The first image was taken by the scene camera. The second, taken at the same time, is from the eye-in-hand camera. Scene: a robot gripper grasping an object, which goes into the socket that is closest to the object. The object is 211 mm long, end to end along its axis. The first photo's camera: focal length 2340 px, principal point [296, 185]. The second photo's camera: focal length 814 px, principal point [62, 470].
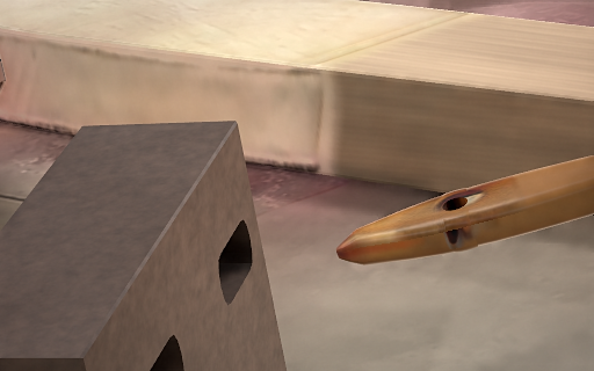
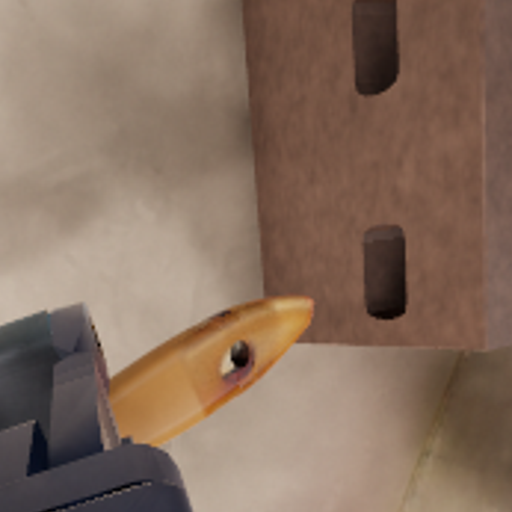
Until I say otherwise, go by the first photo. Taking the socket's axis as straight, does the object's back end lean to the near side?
no
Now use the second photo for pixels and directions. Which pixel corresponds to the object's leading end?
[310, 302]
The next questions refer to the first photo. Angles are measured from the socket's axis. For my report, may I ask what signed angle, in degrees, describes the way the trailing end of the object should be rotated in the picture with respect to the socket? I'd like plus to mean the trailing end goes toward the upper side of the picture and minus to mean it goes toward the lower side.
-14°
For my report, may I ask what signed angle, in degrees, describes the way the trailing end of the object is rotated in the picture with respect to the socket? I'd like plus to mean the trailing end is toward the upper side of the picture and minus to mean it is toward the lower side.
+14°
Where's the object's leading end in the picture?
[337, 253]
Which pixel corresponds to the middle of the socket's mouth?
[235, 262]
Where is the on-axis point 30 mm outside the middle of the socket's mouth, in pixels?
[349, 260]
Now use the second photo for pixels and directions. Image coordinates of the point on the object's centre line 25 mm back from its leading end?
[245, 342]
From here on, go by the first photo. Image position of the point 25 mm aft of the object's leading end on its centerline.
[433, 227]
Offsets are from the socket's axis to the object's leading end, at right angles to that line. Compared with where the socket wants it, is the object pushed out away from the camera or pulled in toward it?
Pushed out
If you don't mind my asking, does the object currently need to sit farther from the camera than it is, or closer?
closer
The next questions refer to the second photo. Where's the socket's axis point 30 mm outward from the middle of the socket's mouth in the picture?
[296, 288]
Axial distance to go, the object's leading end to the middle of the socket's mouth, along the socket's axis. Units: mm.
25.9 mm
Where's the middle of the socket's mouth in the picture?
[384, 272]
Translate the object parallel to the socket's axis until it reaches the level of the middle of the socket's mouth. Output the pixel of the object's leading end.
[384, 287]
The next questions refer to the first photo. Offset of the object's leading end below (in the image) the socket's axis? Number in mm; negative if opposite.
-1.8
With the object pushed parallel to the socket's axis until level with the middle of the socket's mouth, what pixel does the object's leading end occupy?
[240, 254]
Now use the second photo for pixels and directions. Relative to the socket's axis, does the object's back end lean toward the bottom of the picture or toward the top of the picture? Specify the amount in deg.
down, 15°
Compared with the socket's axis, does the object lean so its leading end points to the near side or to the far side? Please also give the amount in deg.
far side, 7°
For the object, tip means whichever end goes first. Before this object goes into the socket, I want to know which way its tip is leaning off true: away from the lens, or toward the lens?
Away from the lens
